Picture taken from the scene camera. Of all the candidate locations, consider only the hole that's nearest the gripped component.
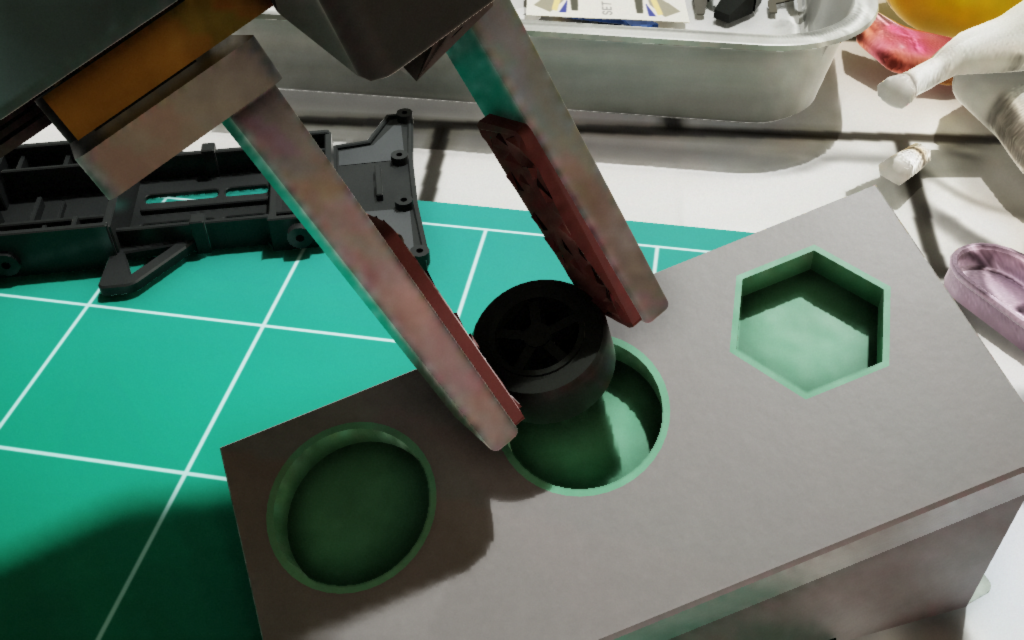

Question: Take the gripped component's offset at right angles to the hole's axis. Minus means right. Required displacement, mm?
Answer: -3 mm
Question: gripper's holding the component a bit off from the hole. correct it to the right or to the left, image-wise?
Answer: to the right
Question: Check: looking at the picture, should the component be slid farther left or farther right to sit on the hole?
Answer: Farther right
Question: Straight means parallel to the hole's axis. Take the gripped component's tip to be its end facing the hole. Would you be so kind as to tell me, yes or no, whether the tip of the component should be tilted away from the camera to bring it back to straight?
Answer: Yes
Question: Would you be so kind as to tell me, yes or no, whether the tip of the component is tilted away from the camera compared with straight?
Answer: No
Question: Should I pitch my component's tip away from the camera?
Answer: Yes.
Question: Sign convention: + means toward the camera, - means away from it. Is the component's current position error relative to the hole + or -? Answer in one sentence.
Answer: The error is -.
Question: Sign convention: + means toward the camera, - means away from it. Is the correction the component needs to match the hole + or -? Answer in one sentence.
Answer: The correction is +.
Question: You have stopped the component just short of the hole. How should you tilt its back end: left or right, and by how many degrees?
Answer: Right, 2°
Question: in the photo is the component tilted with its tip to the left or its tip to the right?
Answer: right
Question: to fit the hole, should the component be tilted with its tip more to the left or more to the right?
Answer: left
